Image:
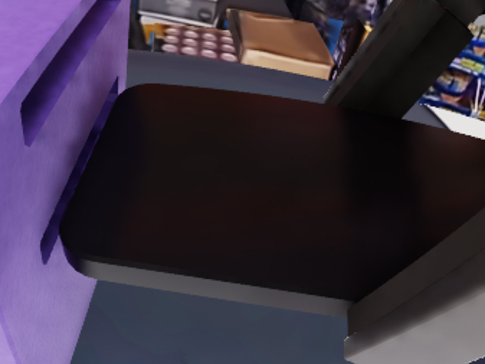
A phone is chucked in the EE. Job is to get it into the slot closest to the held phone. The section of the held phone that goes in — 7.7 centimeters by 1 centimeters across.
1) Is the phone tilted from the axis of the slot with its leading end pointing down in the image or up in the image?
down
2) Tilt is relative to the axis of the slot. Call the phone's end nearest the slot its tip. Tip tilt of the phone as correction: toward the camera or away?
As correction, the tip should be tilted 5° toward the camera.
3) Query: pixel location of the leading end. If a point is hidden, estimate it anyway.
(92, 160)
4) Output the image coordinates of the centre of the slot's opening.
(86, 155)
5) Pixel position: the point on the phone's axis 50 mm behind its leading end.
(265, 180)
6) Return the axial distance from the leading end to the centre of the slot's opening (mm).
2.7 mm
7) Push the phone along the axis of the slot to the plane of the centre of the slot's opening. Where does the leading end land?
(83, 158)
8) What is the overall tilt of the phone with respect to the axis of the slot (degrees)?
7°
